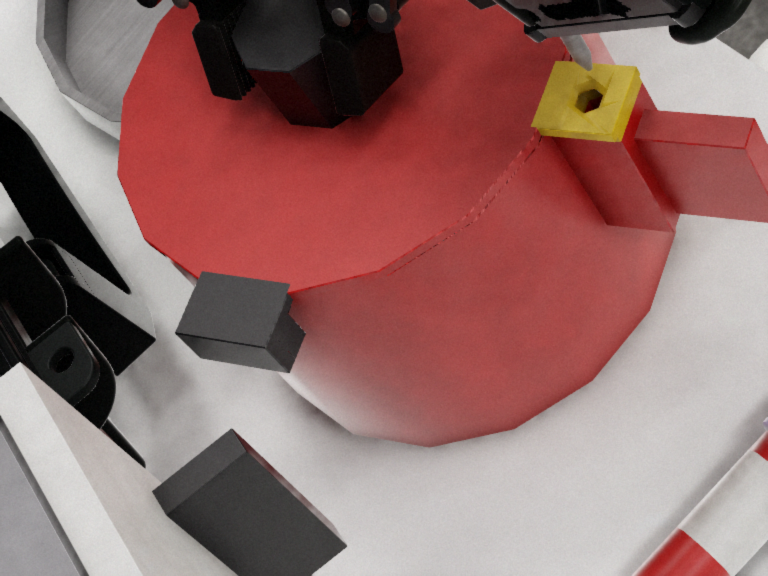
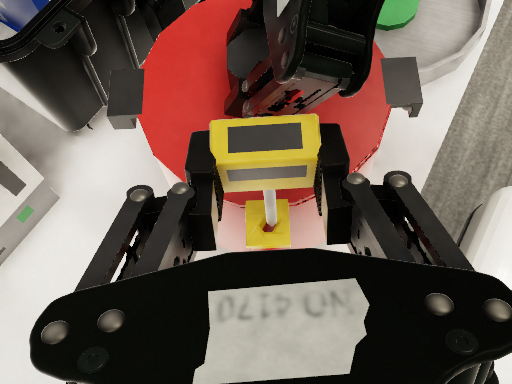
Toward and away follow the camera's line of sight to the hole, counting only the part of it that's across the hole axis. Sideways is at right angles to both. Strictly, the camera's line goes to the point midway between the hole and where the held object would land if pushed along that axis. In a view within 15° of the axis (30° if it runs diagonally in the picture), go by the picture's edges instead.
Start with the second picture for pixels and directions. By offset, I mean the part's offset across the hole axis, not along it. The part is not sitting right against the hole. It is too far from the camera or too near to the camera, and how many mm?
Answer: Too near to the camera, by 3.2 mm.

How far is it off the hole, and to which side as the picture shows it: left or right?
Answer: 1.8 mm to the right

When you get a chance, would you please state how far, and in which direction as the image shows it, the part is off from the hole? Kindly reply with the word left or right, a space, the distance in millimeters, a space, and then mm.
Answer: right 1.8 mm
